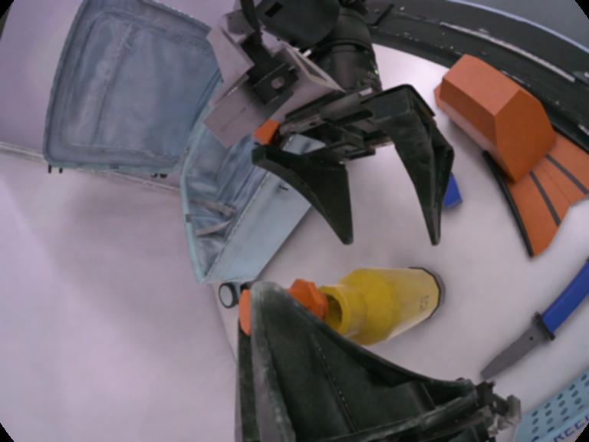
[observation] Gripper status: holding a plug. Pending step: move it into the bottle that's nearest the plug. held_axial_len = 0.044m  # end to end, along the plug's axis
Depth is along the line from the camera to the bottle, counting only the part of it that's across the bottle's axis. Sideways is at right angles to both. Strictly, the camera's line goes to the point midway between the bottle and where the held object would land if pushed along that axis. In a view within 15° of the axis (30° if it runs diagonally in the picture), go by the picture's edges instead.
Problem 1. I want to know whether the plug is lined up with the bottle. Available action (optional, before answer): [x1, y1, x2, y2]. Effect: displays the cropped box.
[220, 250, 380, 410]
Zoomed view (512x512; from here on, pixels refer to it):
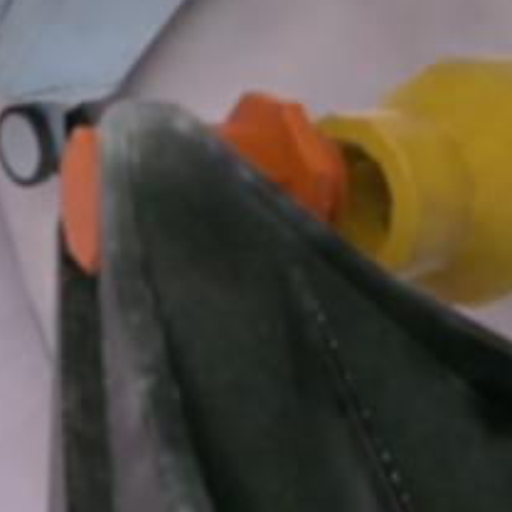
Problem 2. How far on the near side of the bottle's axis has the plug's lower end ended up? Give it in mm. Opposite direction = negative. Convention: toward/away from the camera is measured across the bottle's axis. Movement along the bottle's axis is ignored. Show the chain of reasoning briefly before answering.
Leading end at (316, 181), bottle at (337, 206)
Gap along the axis ≈ 5.0 mm
Pushed straight in, it lands at (333, 179)
Its miss has a component of 0.2 px to the far side
Scale that way ≈ 4.13 px/mm
Offset = 0.2 / 4.13 = 0.0 mm
Answer: 0.0
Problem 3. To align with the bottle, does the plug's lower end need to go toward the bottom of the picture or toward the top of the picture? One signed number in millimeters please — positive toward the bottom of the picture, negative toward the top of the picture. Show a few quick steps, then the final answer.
Leading end at (316, 181), bottle at (337, 206)
Gap along the axis ≈ 5.0 mm
Pushed straight in, it lands at (333, 179)
Its miss has a component of 27.6 px toward the top of the picture
Scale that way ≈ 5.3 px/mm
Offset = 27.6 / 5.3 = 5.2 mm
Answer: +5.2
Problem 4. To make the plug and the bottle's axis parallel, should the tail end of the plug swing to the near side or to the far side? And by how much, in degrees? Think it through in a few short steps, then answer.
If it were straight, the plug would be seen about 42° from end-on
It's seen about 56° from end-on
Its tail end leans 56 - 42 = 14° to the far side, so its leading end points to the near side
Answer: Near side, 14°
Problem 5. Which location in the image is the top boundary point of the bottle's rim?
(328, 142)
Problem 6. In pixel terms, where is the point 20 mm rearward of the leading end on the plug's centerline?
(217, 191)
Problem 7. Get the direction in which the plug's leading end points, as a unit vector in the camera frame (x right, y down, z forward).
[0.87, 0.09, 0.48]
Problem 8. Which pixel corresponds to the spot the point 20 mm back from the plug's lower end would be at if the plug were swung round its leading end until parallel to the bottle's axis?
(234, 190)
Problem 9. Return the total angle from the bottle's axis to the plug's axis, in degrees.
14°
